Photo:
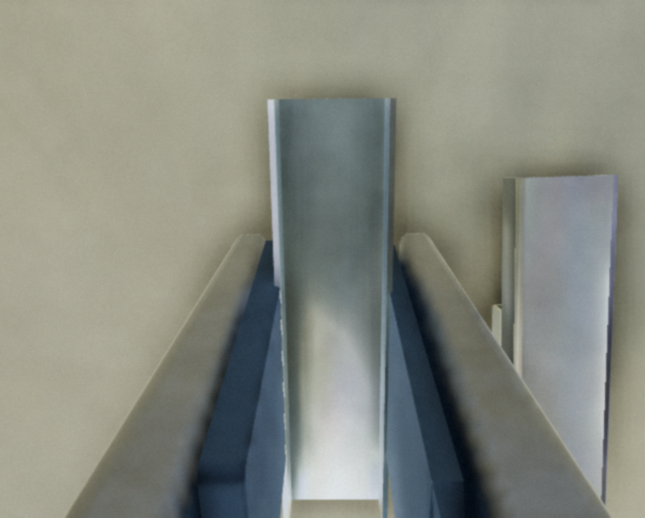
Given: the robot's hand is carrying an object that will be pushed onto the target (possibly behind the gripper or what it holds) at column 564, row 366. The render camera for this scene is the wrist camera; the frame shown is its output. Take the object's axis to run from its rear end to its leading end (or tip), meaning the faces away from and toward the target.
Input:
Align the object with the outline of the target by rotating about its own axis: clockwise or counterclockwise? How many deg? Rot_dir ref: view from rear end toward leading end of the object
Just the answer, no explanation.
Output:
counterclockwise, 1°
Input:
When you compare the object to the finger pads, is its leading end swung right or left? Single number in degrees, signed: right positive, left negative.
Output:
0
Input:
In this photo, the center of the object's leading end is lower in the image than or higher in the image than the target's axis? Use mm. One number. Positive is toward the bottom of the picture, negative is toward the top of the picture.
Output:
-8
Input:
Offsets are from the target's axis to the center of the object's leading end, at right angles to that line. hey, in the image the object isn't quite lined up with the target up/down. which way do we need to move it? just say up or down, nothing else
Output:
down
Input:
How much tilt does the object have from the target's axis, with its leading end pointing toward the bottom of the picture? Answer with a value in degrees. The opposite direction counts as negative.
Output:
-8
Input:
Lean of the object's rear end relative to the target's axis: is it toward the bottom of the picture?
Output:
yes
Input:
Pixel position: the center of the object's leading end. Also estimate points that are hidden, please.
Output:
(333, 317)
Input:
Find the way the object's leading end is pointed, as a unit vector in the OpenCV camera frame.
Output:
[0.00, -0.27, 0.96]
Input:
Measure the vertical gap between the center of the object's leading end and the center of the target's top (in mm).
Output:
4 mm
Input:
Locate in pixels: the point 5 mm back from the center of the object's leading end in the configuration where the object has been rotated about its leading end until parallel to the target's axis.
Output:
(333, 328)
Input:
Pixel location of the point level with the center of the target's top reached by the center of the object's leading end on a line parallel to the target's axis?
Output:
(333, 309)
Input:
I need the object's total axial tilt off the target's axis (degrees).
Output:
8°
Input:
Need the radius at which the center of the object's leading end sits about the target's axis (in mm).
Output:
31 mm
